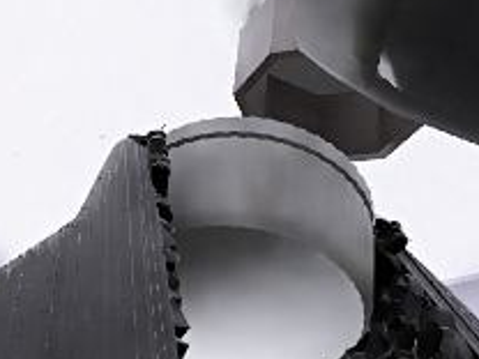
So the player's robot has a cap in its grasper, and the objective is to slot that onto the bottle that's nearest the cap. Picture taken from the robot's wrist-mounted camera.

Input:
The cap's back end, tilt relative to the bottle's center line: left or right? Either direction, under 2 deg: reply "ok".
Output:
ok
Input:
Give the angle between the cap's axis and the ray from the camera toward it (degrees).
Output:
47.4
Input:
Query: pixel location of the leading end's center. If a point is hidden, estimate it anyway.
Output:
(246, 206)
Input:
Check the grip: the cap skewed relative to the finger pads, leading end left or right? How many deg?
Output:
0.0 deg
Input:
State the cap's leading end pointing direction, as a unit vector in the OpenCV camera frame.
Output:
[0.15, -0.62, 0.77]
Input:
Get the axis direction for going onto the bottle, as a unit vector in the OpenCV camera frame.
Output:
[0.14, -0.73, 0.67]
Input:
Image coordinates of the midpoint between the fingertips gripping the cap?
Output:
(237, 221)
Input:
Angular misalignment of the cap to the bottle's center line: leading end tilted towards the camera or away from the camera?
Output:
Away
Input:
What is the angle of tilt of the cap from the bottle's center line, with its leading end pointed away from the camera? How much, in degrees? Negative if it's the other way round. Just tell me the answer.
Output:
8.1
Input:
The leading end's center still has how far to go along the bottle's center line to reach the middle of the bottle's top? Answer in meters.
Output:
0.0151 m
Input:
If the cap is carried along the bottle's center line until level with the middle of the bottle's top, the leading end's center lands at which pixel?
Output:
(255, 108)
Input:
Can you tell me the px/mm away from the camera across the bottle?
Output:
5.1
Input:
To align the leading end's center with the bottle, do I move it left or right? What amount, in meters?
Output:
0.0094 m right
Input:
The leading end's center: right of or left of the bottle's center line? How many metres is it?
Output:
0.0094 m left
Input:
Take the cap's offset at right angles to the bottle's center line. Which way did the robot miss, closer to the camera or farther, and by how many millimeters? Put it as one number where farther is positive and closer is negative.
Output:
+1.2 mm
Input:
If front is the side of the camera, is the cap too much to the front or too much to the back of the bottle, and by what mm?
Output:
Too much to the back, 1.2 mm.
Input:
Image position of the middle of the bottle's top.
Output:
(329, 108)
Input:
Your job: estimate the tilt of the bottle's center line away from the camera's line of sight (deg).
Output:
50.2
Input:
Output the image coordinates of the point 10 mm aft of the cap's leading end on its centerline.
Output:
(239, 272)
